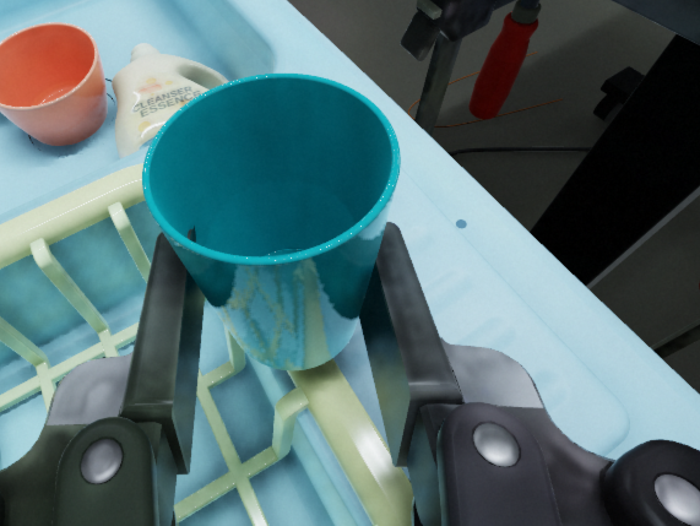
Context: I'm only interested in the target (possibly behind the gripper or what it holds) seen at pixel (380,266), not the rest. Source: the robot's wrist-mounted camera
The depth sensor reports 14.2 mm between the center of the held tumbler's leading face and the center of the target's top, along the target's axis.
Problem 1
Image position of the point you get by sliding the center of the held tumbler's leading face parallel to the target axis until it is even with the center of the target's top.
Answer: [293, 327]

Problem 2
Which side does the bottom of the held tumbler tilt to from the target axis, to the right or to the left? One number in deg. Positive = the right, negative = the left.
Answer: 4

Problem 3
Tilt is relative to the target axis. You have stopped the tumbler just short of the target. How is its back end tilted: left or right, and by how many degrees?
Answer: Left, 4°

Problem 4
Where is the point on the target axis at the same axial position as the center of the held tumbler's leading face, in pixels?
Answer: [386, 241]

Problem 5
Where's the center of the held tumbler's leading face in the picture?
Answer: [292, 306]

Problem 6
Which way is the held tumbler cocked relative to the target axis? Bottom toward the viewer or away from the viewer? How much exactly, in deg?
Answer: 5° toward

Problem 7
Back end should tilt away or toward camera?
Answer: toward

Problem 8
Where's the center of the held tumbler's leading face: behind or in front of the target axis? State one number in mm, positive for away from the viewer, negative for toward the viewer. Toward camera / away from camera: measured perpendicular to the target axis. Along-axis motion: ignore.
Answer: -21

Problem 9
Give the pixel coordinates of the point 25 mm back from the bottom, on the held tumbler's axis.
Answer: [282, 248]

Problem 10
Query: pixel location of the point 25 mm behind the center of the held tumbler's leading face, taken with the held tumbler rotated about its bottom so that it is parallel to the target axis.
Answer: [289, 259]

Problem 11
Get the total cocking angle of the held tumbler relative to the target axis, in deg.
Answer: 6
